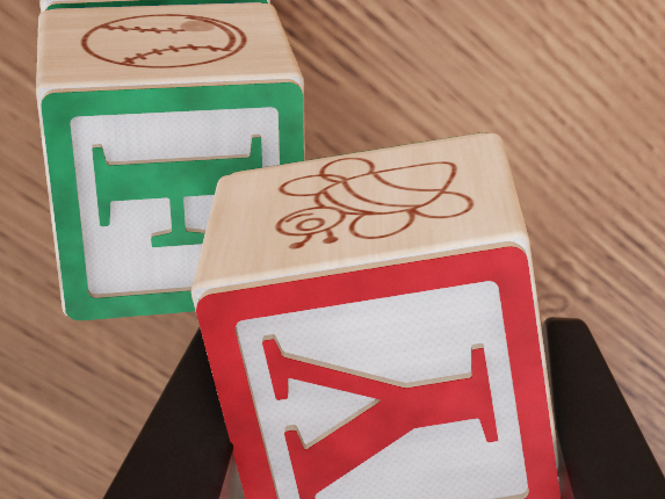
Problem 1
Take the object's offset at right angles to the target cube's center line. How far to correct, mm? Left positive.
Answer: 19.2 mm
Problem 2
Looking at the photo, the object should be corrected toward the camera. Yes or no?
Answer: Yes
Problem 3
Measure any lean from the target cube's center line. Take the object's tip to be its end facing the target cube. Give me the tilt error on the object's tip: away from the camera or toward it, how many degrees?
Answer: Away from the camera, 6°
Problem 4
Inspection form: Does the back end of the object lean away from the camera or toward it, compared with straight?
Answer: The back end leans 6° toward the camera.
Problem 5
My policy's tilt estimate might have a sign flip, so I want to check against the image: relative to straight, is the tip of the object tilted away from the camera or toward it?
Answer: The tip is tilted away from the camera.
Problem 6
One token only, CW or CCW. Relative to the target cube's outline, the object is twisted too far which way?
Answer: CCW
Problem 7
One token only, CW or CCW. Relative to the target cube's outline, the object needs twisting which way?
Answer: CW
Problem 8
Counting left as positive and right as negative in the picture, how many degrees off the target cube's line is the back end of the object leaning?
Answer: 9°
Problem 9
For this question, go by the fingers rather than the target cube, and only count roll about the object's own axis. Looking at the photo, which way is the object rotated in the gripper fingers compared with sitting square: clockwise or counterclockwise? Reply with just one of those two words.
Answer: counterclockwise
